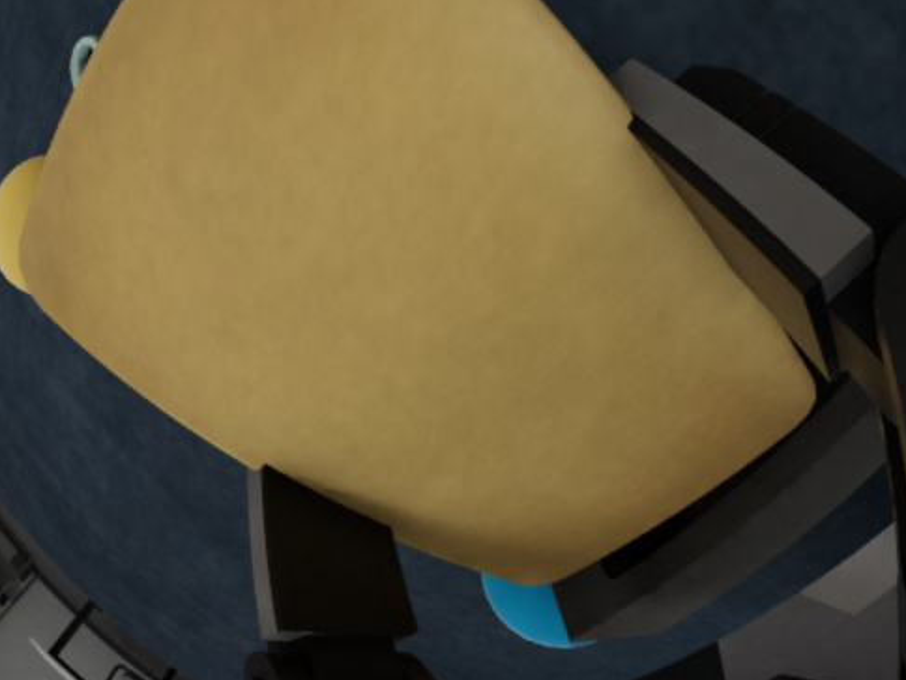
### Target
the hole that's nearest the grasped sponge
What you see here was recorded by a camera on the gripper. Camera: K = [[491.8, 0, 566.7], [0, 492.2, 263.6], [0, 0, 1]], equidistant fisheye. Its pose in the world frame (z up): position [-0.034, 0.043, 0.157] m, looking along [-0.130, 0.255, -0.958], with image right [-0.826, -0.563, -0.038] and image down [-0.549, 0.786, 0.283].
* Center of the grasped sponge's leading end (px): (653, 464)
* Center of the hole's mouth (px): (694, 443)
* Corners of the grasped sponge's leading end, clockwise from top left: (529, 489), (745, 330), (815, 415), (551, 587)
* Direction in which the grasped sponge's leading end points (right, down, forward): [0.62, 0.61, 0.49]
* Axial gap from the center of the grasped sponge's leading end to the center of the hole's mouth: 8.6 mm
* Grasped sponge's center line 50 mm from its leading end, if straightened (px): (437, 396)
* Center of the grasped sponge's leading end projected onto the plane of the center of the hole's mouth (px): (677, 470)

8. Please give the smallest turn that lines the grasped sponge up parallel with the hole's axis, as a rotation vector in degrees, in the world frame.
[-5, -5, 10]

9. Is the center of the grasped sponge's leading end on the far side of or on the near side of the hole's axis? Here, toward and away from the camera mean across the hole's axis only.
Far side

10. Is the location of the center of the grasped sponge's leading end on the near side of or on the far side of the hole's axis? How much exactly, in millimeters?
Far side, 2.1 mm

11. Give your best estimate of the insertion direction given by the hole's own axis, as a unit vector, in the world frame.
[-0.91, 0.06, -0.40]

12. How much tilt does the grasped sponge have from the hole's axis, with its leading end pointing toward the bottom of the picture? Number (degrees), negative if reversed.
12

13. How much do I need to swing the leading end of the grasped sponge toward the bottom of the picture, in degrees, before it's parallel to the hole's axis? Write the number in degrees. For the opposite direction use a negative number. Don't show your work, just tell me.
-12

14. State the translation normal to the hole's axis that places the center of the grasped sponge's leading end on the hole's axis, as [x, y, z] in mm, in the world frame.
[0.5, -6.6, -2.1]

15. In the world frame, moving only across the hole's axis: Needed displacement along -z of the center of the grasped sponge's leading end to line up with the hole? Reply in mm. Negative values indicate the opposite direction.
2.1

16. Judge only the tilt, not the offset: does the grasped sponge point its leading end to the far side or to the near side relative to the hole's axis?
Far side

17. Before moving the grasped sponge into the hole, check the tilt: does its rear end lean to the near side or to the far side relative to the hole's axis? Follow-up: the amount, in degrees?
Near side, 3°

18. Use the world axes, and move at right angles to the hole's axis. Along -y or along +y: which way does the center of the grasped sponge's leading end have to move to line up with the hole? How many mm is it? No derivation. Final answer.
-y, 6.6 mm

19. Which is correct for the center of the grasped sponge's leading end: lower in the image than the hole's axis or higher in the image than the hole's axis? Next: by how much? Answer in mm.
Lower, 6.7 mm

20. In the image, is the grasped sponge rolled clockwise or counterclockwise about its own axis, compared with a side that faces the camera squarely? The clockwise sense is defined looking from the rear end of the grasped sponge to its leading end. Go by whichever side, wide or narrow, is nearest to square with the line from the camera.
Clockwise
